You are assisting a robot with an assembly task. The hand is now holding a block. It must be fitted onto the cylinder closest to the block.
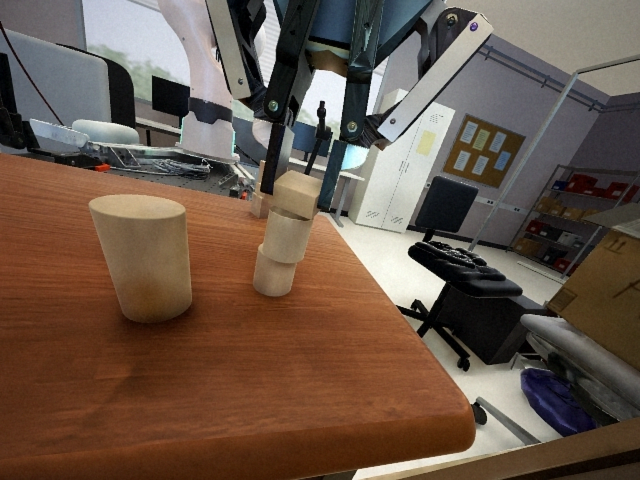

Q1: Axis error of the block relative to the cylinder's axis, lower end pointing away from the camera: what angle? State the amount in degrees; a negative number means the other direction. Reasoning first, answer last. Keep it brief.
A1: If it were straight, the block would be seen about 78° from end-on
It's seen about 64° from end-on
Its upper end leans 78 - 64 = 14° toward the camera, so its lower end points away from the camera
Answer: +14
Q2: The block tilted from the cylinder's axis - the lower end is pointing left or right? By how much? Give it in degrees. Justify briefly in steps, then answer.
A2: Lower end at [298, 203]
10 mm back along its center line: [301, 188]
If it were straight, that would be at [302, 188]
The difference has a component of 0.8 px left
At about 1.62 px/mm, that's 0.8 / 1.62 = 0.5 mm
Its upper end leans asin(0.5 / 10) = 3° that way, so its lower end points right
Answer: Right, 3°
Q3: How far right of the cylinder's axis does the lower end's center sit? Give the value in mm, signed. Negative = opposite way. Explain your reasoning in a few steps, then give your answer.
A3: Lower end at [298, 203], cylinder at [292, 212]
Gap along the axis ≈ 6.2 mm
Pushed straight on, it lands at [296, 212]
Its miss has a component of 4.1 px right
Scale that way ≈ 1.56 px/mm
Offset = 4.1 / 1.56 = 2.6 mm
Answer: +2.6
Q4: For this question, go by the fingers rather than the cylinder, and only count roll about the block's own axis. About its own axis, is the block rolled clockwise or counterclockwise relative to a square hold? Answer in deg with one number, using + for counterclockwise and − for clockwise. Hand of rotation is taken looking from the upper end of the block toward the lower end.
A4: -10
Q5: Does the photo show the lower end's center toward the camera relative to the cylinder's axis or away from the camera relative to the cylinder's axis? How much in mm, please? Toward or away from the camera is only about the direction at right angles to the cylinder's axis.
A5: Hard to tell from this view: probably between 4.0 mm toward and 7.0 mm away. I'd look again from closer, or from another side.
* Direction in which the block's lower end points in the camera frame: [-0.21, 0.80, 0.56]
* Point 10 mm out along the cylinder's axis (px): [295, 197]
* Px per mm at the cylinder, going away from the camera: 0.4
